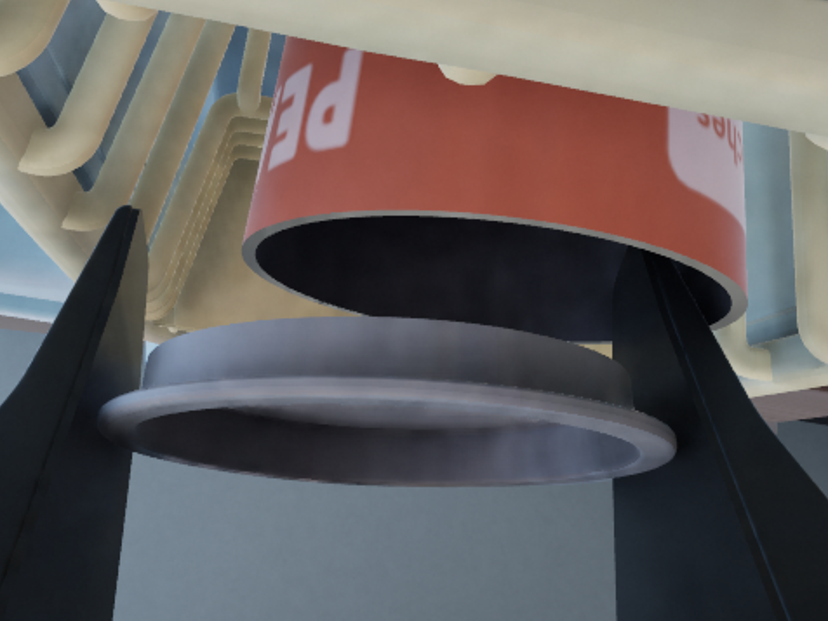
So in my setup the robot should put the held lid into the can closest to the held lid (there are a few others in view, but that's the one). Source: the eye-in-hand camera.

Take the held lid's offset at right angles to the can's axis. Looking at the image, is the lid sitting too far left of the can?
Yes
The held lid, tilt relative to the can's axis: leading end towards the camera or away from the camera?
away
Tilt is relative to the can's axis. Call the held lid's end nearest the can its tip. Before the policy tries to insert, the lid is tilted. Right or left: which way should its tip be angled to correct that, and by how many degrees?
Right, 6 degrees
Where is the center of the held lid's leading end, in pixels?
(386, 382)
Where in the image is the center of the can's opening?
(484, 288)
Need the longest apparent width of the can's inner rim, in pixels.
478
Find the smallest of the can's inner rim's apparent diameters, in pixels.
113
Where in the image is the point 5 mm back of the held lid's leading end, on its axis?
(385, 423)
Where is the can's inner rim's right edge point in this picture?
(722, 319)
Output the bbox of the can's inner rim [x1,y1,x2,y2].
[254, 213, 730, 338]
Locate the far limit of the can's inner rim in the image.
(471, 330)
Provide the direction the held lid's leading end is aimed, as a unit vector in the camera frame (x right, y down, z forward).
[0.04, -0.90, 0.44]
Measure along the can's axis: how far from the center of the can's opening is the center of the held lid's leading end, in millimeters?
13.3 mm
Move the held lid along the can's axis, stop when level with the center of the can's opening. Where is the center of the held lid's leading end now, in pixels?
(400, 276)
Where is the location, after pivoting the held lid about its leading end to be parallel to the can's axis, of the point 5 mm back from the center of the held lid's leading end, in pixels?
(381, 423)
